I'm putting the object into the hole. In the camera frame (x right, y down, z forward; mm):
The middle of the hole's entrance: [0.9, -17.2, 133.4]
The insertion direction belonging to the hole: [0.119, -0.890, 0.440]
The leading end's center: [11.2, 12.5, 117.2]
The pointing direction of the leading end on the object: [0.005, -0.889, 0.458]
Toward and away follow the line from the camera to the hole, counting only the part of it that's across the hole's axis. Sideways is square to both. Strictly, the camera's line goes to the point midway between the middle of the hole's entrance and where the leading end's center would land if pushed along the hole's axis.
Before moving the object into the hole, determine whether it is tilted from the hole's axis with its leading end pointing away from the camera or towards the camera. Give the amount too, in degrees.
away, 1.1 deg
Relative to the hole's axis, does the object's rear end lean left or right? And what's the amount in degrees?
right, 6.5 deg
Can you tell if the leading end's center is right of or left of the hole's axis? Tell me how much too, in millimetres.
right, 14.2 mm
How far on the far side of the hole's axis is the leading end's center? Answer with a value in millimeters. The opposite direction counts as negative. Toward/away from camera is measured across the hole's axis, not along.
-1.6
